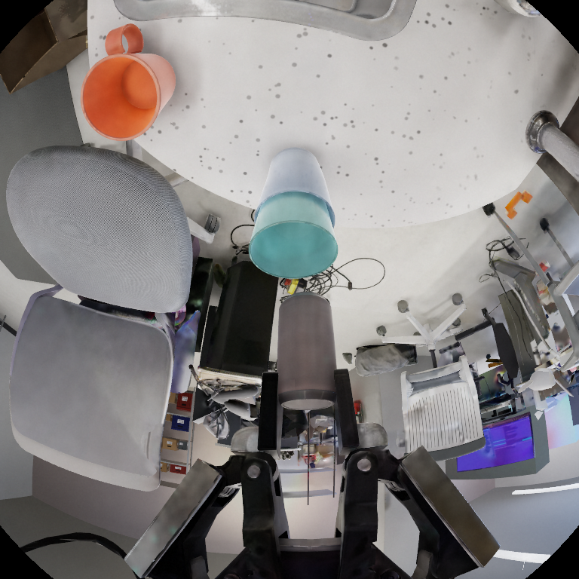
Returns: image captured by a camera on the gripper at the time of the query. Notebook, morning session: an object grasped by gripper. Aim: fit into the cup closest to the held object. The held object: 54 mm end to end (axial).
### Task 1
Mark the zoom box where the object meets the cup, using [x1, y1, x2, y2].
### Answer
[150, 210, 410, 470]
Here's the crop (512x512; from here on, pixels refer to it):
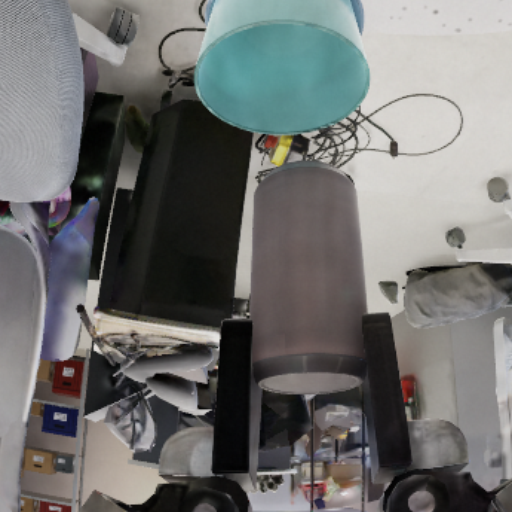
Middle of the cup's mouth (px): (282, 85)
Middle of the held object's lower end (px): (305, 186)
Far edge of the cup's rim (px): (283, 134)
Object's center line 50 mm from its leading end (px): (309, 368)
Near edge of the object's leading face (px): (305, 158)
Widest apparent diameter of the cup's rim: 167 px
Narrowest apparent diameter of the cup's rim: 110 px
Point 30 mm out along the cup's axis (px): (281, 181)
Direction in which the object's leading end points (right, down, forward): [0.01, -0.79, 0.62]
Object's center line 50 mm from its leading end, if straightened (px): (307, 372)
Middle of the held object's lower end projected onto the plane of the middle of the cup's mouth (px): (303, 121)
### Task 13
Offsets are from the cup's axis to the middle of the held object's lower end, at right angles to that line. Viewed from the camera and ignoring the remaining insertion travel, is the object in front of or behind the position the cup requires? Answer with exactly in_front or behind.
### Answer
behind
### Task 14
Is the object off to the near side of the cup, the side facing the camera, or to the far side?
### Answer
far
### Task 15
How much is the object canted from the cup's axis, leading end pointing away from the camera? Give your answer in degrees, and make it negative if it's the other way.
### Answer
5
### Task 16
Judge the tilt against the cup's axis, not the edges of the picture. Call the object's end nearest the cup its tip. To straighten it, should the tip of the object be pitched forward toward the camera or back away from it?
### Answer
The tip should be pitched forward toward the camera.
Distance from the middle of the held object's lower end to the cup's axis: 17.5 mm
